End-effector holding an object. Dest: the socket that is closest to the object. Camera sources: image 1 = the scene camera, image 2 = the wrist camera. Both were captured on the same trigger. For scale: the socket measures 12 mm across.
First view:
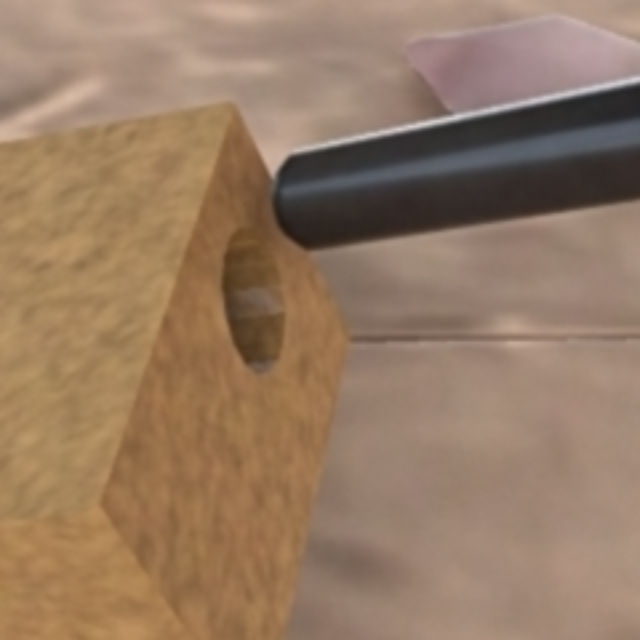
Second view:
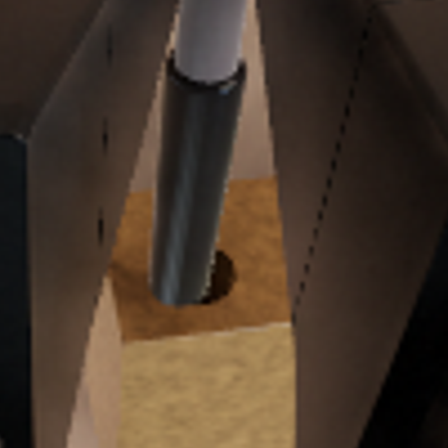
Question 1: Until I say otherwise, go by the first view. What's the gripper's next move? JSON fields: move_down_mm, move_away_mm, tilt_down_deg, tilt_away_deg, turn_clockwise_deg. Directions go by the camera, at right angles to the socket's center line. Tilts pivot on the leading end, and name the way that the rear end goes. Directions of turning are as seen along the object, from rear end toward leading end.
{"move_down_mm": 7.2, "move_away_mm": 0.9, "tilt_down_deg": 1, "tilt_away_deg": 1, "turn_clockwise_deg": 0}
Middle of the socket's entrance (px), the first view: (254, 299)
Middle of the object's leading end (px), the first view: (287, 204)
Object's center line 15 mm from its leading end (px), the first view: (460, 172)
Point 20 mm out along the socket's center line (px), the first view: (487, 264)
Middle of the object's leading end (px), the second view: (177, 289)
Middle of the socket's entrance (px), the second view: (194, 273)
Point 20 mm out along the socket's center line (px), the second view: (205, 179)
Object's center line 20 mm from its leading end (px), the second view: (189, 195)
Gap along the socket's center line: 0.44 cm
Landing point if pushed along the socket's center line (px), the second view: (175, 308)
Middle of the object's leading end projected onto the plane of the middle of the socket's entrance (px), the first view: (237, 212)
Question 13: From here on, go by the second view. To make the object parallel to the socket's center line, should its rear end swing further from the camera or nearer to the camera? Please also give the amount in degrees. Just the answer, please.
Further, 1.5 degrees
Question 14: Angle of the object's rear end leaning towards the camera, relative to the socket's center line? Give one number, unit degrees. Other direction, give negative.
1.5
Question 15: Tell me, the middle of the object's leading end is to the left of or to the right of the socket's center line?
Left
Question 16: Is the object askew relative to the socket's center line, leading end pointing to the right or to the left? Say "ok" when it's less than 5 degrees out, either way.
ok
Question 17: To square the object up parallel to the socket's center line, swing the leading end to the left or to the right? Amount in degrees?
Right, 0.9 degrees
